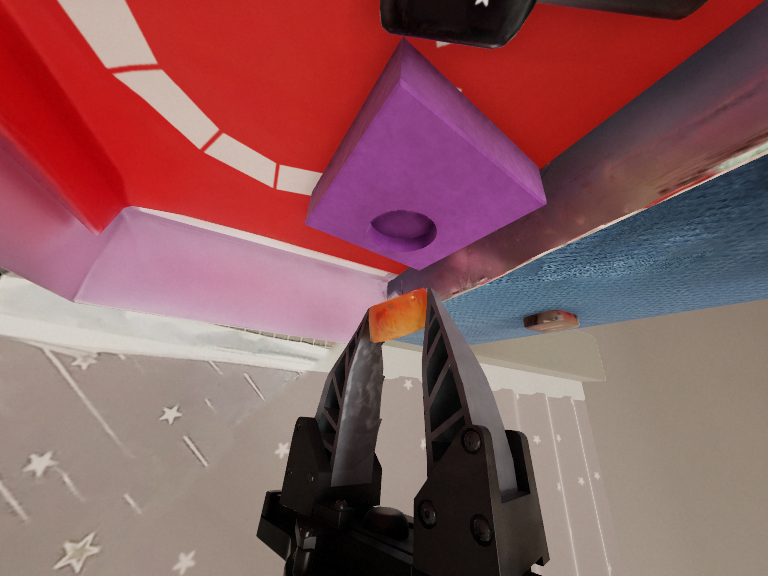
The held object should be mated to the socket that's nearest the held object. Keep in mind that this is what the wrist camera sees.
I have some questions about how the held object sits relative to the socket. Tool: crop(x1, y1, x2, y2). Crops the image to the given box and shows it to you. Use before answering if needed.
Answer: crop(290, 200, 470, 380)
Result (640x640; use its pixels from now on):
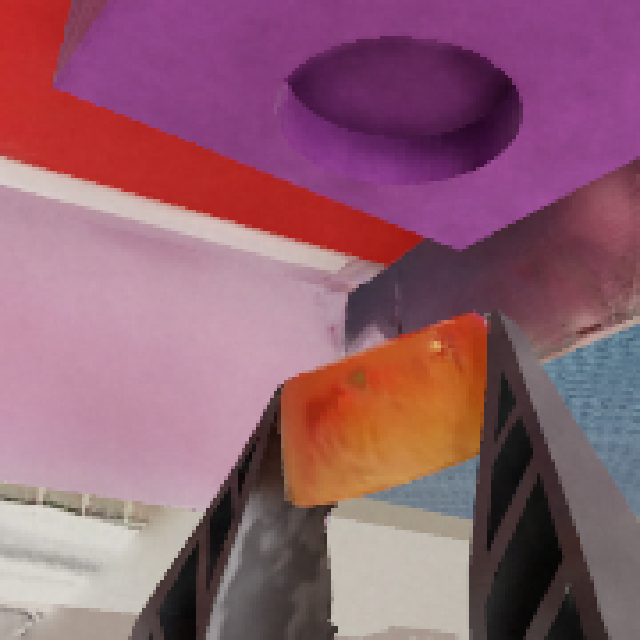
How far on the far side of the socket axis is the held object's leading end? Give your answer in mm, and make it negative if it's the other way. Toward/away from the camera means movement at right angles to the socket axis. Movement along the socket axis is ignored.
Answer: 3.1
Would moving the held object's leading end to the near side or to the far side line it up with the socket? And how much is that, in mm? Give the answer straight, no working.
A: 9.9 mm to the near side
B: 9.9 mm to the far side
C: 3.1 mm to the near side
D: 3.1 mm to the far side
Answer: C
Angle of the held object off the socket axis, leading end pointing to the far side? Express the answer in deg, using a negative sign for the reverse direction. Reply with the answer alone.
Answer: -23
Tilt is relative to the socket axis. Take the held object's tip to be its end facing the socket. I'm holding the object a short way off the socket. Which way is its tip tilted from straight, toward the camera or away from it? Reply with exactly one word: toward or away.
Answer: toward
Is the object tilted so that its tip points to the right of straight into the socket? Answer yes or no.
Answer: no
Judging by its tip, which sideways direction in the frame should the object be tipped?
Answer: Right
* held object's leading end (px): x=378, y=346
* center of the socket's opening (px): x=397, y=119
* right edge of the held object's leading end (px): x=480, y=309
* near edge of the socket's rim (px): x=401, y=36
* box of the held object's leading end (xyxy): [278, 309, 480, 383]
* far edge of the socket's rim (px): x=394, y=184
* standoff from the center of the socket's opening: 37.4 mm
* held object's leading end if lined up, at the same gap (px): x=388, y=338
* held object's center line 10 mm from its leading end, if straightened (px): x=376, y=412
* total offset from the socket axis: 3.4 mm
